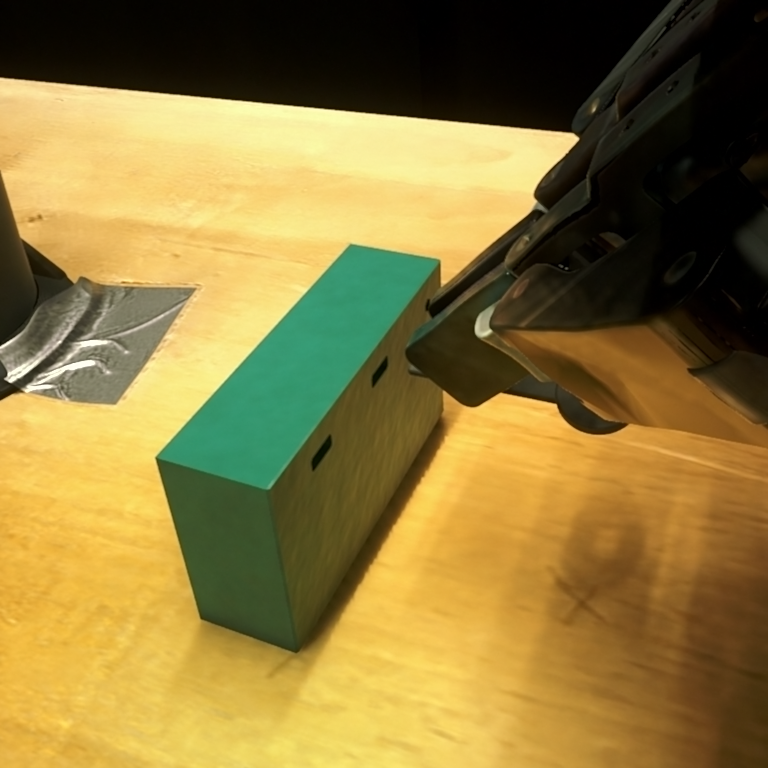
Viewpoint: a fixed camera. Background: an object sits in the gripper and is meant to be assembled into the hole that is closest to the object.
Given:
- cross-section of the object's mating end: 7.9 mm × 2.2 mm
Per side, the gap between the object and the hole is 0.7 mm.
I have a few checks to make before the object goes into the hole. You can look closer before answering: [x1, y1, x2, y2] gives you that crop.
[350, 270, 460, 380]
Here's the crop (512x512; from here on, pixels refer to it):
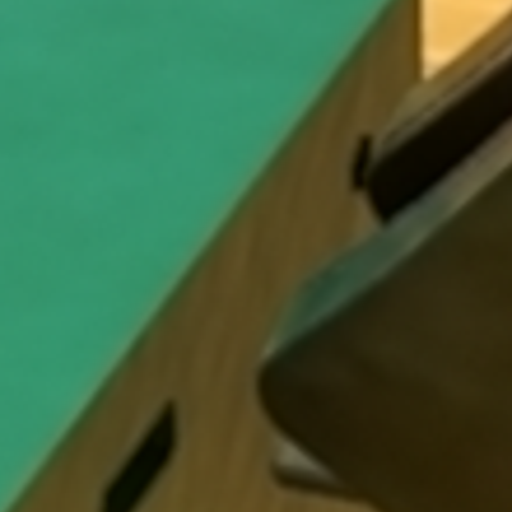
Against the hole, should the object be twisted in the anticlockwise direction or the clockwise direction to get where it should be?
clockwise
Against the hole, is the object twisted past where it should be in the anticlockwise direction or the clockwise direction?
anticlockwise
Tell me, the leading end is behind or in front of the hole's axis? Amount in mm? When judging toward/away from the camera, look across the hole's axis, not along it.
behind, 0.9 mm
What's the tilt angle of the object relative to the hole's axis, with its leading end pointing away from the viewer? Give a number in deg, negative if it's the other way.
1
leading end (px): (293, 413)
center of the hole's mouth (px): (139, 473)
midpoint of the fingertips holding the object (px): (490, 379)
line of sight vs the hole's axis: 69 degrees
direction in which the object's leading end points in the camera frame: [-0.91, -0.20, 0.37]
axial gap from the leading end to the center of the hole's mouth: 7.1 mm
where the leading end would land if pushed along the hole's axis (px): (165, 385)
